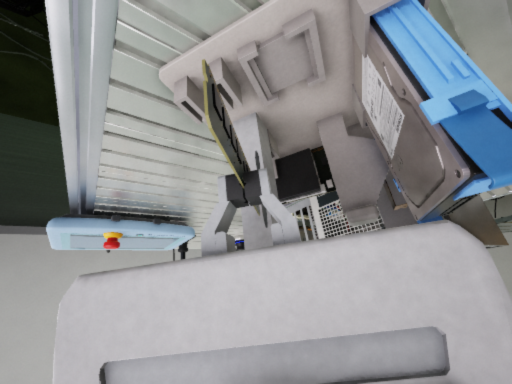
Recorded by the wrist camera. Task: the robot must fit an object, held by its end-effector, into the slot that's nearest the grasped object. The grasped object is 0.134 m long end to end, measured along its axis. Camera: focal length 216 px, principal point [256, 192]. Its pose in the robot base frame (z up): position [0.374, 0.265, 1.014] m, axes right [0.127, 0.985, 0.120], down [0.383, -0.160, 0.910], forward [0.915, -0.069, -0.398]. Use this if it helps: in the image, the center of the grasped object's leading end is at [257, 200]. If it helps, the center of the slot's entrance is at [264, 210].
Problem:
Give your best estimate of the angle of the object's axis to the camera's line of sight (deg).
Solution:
19 degrees

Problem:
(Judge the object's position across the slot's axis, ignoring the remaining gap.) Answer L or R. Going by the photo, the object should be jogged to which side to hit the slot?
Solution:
R

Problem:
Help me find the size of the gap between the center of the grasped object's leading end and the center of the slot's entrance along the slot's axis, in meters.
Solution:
0.0075 m

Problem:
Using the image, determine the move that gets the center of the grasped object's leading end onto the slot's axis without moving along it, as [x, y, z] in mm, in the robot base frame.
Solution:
[-0.6, 2.0, 8.7]

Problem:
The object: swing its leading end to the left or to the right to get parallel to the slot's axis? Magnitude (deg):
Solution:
right, 16 degrees

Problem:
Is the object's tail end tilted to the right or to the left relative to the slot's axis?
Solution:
right

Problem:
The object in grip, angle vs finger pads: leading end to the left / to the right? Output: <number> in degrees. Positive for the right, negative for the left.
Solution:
0

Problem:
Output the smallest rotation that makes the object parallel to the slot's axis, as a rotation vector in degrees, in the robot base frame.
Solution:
[1, -3, 16]

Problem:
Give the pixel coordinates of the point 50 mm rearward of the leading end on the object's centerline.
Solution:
[248, 179]

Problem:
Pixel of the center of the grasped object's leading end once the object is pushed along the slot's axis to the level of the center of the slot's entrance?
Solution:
[261, 202]

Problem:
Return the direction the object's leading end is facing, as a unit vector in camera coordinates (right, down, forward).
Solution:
[0.15, 0.34, 0.93]

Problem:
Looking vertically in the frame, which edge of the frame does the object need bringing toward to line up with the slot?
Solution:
The bottom edge

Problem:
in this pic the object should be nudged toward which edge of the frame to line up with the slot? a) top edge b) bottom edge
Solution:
b
